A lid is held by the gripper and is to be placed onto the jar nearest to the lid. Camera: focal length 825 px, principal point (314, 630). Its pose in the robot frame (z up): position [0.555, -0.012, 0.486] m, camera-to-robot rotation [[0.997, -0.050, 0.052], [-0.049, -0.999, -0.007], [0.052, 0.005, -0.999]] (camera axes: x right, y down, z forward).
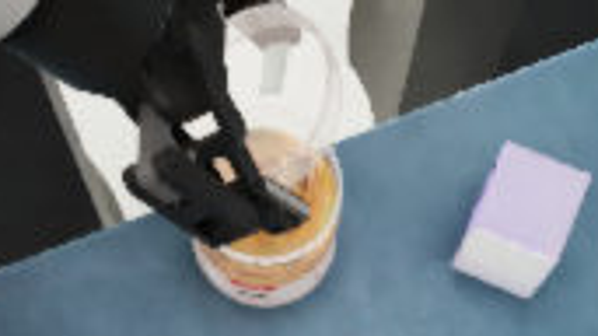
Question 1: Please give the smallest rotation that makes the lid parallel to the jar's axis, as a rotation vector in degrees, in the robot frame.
[0, 27, 0]
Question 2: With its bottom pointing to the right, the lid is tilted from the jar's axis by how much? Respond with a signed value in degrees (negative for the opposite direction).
27
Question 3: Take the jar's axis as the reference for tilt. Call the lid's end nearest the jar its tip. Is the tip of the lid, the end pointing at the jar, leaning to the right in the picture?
Yes
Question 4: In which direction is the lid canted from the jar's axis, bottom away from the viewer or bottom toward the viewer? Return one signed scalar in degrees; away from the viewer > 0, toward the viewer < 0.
1
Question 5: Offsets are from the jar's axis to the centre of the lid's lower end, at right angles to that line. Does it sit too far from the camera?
Yes.
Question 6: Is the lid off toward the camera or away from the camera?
away from the camera
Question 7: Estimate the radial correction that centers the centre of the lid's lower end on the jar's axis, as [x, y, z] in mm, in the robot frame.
[-1.3, -20.6, 0.0]
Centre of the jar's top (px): (263, 181)
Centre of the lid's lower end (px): (263, 114)
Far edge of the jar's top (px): (262, 102)
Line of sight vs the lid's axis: 40°
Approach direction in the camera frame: [-0.05, 0.00, 1.00]
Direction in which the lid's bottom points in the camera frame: [0.41, -0.02, 0.91]
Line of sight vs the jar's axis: 28°
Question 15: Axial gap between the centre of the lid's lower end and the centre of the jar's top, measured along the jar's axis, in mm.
Unclear from this far: about 0 to 33 mm. A closer look would settle it.
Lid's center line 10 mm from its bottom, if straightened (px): (263, 101)
